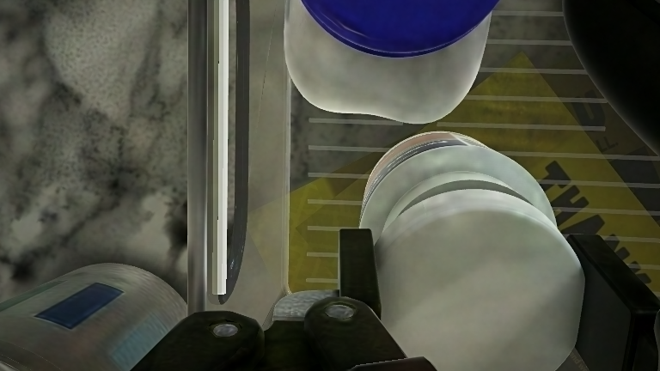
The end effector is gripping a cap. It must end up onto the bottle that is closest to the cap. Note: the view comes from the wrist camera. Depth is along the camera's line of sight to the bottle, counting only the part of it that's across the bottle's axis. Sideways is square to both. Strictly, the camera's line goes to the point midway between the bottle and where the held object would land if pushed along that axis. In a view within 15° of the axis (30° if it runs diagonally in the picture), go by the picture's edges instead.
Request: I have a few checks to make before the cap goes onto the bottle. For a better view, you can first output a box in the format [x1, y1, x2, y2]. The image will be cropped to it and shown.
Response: [310, 51, 630, 371]
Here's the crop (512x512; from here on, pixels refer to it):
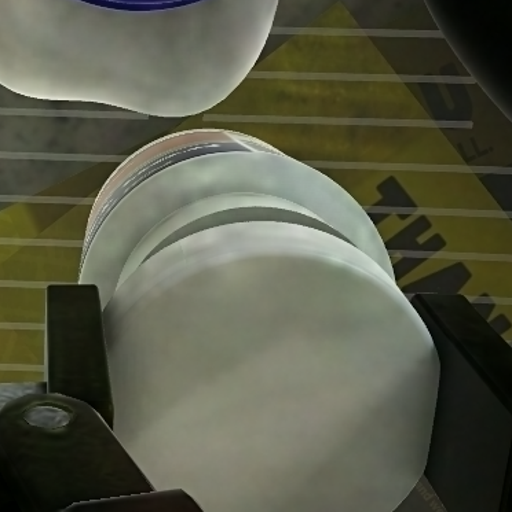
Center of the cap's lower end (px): [251, 378]
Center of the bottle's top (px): [254, 346]
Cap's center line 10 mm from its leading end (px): [264, 413]
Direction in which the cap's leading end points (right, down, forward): [0.01, -0.33, 0.95]
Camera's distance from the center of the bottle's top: 17.6 cm
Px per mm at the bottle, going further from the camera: 6.8
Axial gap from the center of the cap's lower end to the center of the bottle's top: 7 mm
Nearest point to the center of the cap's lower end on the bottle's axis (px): [259, 359]
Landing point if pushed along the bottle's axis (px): [246, 365]
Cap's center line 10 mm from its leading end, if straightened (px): [260, 400]
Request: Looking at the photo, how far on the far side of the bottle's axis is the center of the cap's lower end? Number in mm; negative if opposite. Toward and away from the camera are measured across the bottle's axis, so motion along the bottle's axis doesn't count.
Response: 2
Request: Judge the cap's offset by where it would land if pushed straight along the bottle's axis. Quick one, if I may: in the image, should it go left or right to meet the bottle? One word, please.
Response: right
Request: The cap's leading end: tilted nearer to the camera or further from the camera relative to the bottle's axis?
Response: Nearer
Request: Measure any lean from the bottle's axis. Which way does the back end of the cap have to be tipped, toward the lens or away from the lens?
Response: Toward the lens
